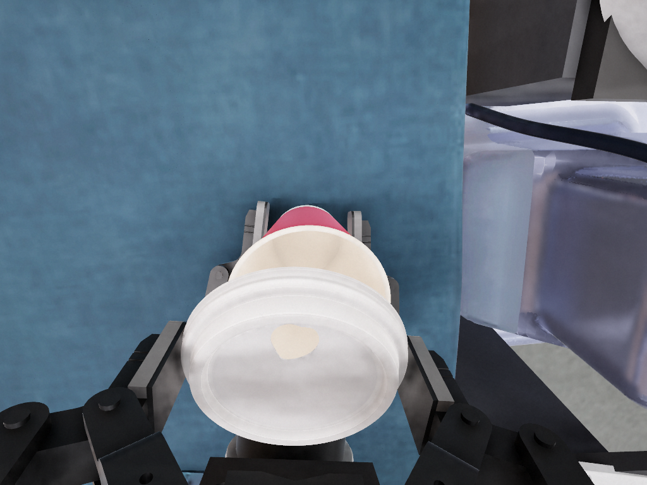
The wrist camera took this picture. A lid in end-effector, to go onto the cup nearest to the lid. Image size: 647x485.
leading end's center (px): (296, 355)
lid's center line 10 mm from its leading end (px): (295, 378)
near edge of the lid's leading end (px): (294, 266)
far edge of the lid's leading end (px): (297, 419)
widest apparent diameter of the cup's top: 167 px
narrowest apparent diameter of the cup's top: 149 px
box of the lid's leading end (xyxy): [183, 266, 406, 419]
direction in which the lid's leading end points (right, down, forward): [-0.03, -0.54, 0.84]
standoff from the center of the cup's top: 39.0 mm
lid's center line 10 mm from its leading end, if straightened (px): (296, 372)
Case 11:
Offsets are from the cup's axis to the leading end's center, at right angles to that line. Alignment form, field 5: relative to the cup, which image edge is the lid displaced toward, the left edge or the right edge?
Left edge
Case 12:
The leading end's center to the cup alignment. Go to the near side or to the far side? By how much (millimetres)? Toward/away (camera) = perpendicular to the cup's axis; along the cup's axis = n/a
near side, 0.3 mm
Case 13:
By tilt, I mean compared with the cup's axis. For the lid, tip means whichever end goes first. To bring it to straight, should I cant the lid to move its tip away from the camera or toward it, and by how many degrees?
Tip away from the camera, 15.1°
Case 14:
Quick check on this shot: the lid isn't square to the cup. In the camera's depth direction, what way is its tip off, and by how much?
Toward the camera, 15.1°
